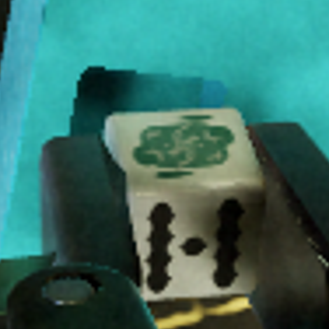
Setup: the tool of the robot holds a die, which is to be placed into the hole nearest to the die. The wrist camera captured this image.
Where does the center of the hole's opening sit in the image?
(141, 138)

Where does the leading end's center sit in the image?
(168, 162)

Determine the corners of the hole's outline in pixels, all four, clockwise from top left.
(81, 65), (230, 81), (197, 207), (55, 194)

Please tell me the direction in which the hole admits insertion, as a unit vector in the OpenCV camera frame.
[-0.07, -0.52, 0.85]

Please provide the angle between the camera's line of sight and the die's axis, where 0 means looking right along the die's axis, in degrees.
36

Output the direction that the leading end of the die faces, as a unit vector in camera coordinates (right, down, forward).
[-0.09, -0.56, 0.82]

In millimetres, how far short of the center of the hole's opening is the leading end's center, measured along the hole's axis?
3.0 mm

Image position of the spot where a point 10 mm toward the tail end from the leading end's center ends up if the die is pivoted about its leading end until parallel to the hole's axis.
(183, 208)

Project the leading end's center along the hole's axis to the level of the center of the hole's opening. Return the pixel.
(163, 149)

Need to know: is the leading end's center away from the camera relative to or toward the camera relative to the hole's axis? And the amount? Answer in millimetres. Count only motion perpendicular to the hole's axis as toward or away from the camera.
2.5 mm away

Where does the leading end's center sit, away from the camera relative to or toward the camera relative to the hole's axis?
away

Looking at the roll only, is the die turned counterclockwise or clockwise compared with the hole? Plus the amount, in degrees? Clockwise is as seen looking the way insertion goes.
9° counterclockwise

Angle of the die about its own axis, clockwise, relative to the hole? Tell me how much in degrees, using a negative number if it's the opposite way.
-9

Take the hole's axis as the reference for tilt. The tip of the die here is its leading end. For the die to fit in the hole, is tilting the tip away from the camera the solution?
Yes

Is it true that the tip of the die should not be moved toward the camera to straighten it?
Yes

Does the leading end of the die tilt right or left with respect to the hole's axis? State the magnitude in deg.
0°

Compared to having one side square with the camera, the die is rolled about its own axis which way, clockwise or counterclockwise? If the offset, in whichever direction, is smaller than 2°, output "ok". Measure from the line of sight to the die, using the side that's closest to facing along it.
clockwise
